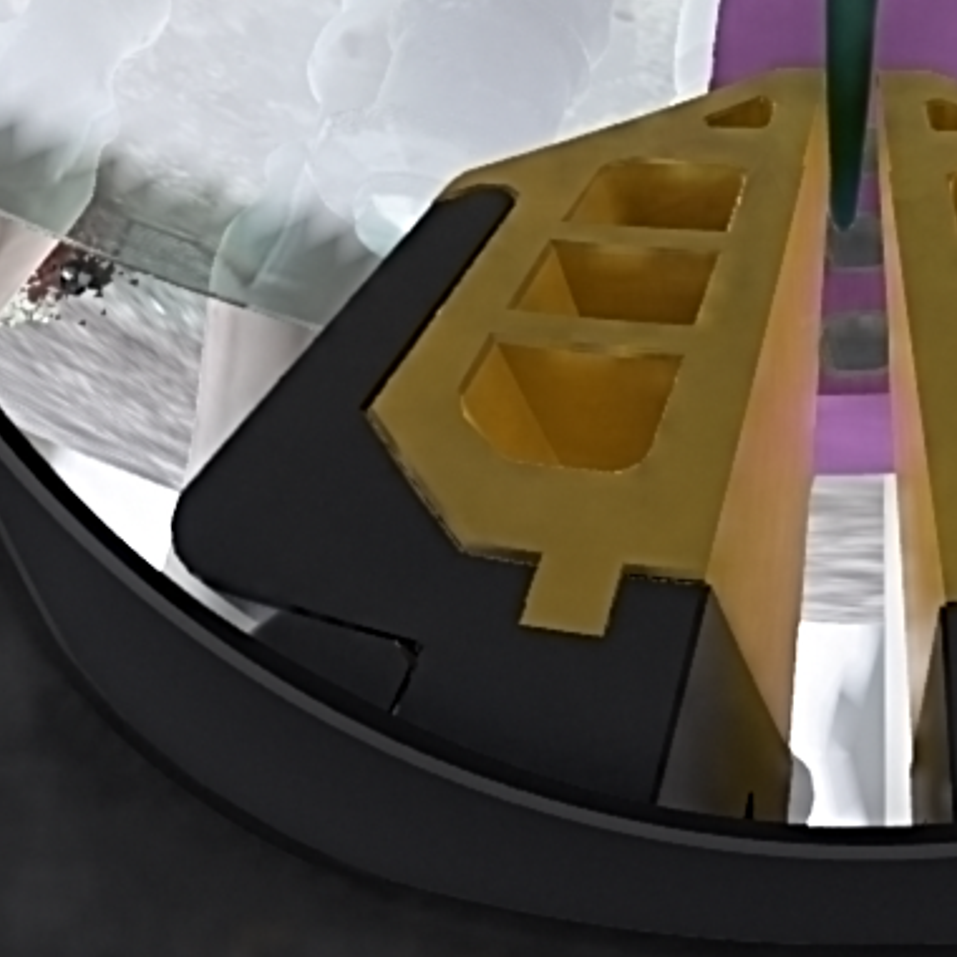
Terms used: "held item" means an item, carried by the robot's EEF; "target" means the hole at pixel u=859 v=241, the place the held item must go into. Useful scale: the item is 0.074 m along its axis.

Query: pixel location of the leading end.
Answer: (842, 226)

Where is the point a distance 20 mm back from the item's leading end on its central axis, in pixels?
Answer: (847, 114)

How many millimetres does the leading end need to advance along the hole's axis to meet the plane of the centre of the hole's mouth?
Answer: 16.0 mm

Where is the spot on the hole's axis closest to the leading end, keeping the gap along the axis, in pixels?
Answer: (845, 176)

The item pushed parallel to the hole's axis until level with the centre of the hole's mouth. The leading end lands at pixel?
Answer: (856, 288)

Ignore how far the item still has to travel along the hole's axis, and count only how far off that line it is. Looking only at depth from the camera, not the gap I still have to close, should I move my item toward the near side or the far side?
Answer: Toward the far side.

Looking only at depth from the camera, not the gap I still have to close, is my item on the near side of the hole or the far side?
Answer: It's on the near side.

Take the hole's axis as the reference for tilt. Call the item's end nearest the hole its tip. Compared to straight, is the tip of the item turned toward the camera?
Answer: Yes

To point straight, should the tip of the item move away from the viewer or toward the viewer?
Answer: away

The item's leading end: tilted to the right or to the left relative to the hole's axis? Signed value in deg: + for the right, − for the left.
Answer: -8

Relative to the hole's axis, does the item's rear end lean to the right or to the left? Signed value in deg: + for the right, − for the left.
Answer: 8
